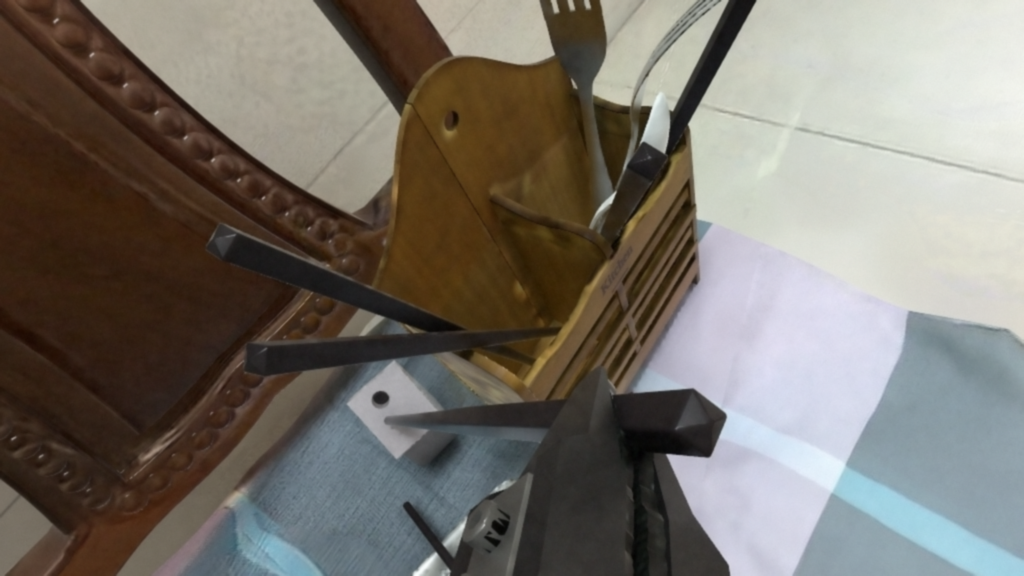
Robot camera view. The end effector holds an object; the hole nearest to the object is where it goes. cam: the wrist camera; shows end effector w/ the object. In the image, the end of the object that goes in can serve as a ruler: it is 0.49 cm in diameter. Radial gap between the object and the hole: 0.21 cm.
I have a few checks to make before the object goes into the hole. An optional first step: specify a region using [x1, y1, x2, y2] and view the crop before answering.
[340, 390, 440, 490]
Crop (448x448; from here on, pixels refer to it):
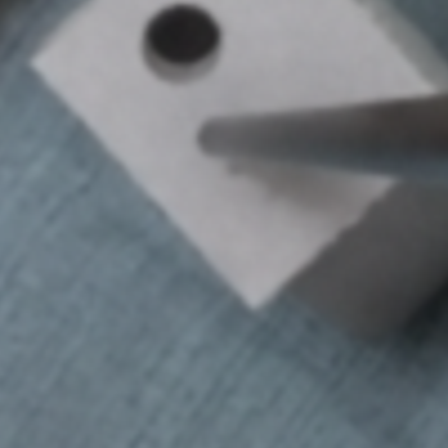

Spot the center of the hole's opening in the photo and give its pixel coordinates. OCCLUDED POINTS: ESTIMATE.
(181, 44)

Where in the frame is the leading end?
(215, 137)

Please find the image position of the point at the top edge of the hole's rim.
(182, 4)

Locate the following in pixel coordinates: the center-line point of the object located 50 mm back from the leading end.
(304, 137)

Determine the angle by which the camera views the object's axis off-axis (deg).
10°

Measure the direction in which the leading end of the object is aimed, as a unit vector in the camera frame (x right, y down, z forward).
[-0.37, 0.21, 0.91]

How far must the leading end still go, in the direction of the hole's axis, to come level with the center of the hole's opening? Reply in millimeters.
Unclear from nearly end-on: probably 0 to 21 mm. A side view would help.

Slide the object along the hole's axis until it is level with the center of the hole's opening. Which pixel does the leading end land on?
(215, 132)

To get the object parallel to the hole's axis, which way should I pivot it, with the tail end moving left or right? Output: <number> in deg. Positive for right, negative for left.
-10

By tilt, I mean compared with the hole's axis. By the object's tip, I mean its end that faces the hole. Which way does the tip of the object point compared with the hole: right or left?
Left

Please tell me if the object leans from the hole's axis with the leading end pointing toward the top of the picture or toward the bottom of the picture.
down

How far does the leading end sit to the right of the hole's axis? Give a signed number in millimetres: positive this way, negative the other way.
+4.0

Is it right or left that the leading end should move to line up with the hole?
left

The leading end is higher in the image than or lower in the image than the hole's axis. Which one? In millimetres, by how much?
lower, 10.2 mm
